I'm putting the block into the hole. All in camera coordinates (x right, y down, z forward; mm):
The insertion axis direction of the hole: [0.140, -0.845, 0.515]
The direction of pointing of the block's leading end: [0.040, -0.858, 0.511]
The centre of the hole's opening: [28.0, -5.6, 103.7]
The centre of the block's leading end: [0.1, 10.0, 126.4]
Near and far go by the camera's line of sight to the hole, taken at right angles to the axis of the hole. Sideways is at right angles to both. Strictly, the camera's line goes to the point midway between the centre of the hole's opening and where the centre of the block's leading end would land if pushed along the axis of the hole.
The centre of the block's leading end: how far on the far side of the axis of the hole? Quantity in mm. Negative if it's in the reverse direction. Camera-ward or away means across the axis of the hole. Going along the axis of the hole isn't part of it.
25.9

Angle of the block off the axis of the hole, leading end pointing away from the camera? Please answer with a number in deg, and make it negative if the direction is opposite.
-0.9

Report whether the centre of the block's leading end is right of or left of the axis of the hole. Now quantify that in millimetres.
28.9 mm left

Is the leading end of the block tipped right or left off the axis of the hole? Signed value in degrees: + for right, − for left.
-5.7
